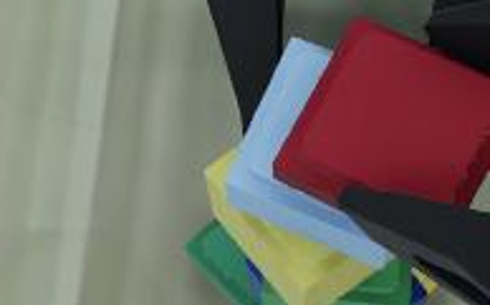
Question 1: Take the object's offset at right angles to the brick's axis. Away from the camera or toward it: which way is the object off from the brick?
toward
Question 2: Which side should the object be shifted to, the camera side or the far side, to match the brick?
The far side, 2.2 mm.
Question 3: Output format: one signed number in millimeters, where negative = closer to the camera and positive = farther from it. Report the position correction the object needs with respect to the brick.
2.2
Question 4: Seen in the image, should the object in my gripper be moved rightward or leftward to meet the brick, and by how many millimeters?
Leftward, 9.9 mm
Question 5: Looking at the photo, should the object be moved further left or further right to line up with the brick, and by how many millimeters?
Further left, 9.9 mm
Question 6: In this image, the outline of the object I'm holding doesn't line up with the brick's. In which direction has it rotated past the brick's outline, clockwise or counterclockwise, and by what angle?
Clockwise, 4°.
